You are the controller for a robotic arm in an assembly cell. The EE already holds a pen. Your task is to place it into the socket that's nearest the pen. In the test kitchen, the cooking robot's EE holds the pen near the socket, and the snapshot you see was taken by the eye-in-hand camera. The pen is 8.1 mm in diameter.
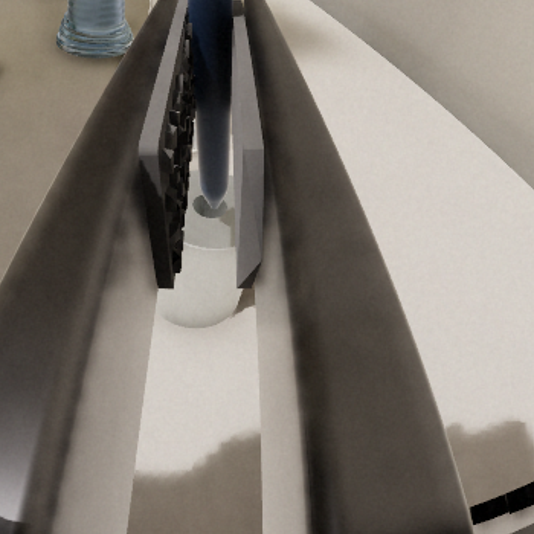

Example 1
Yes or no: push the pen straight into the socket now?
No. Swing the pen's top 6 degrees to the right and 16 degrees away from the viewer, pivoting on its bottom. Shift the pen 1.5 mm to the left and 8.3 mm away from the viewer. Then guide it straight in.
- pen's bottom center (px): (214, 208)
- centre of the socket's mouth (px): (210, 205)
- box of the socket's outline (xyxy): [192, 193, 227, 218]
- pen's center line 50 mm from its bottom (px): (212, 87)
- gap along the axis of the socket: 7.3 mm
